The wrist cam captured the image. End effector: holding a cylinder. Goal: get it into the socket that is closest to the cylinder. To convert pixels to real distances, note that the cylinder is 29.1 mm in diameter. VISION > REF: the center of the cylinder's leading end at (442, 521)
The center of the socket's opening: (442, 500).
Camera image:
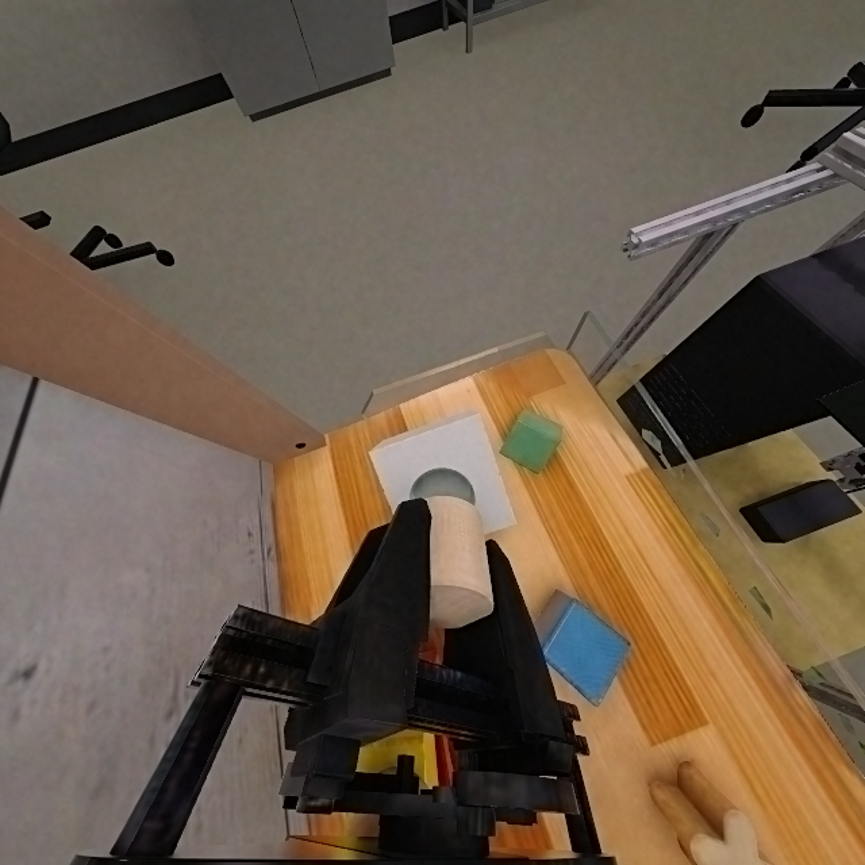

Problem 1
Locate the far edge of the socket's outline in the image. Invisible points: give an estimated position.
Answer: (443, 531)

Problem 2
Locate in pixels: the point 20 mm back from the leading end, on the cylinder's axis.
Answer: (442, 574)

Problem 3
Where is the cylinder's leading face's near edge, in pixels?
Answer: (440, 494)

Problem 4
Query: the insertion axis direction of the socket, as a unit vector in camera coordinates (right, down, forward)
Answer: [0.02, -0.13, 0.99]

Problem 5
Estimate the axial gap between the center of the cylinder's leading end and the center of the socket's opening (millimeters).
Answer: 20.2

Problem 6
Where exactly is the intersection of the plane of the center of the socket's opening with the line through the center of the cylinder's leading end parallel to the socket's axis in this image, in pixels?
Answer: (441, 500)

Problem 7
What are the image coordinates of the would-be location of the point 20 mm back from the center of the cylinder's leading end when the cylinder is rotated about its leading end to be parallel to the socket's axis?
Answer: (444, 550)

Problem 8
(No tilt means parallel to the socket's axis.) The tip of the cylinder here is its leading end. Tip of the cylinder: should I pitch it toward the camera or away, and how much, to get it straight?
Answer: Away, 28°

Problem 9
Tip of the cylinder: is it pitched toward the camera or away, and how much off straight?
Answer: Toward, 28°
